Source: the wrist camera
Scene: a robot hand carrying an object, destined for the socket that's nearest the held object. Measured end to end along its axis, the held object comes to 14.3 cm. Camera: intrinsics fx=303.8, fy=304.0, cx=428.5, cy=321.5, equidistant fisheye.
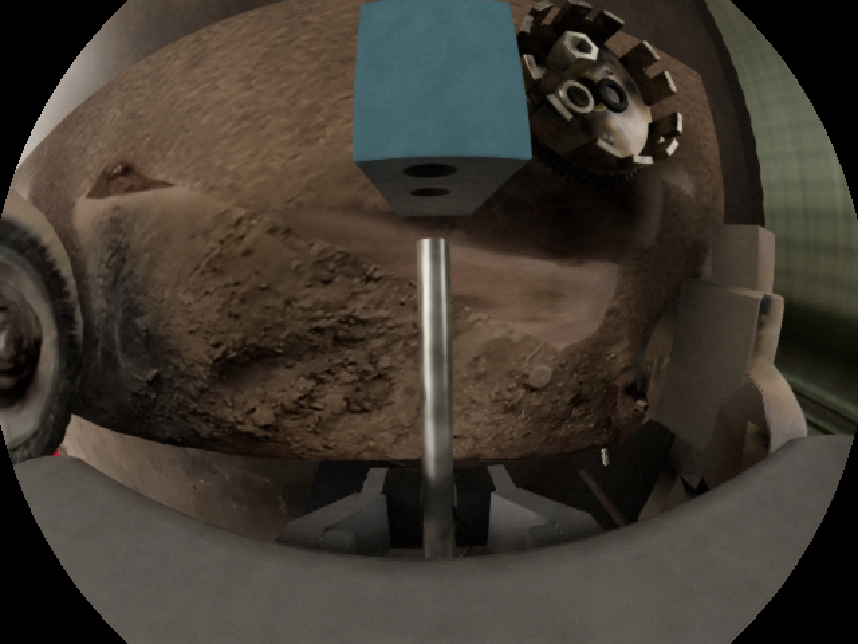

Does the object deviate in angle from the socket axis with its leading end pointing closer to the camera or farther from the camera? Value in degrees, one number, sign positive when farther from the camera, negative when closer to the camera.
+14

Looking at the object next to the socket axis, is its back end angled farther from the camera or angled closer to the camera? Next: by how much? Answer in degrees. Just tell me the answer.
Closer, 14 degrees
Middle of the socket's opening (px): (430, 171)
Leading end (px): (433, 242)
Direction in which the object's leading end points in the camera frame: [-0.02, -1.00, 0.01]
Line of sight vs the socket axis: 74 degrees
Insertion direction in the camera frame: [-0.03, -0.97, -0.22]
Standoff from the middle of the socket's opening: 19.8 mm
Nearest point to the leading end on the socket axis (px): (432, 242)
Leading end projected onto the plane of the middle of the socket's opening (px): (430, 170)
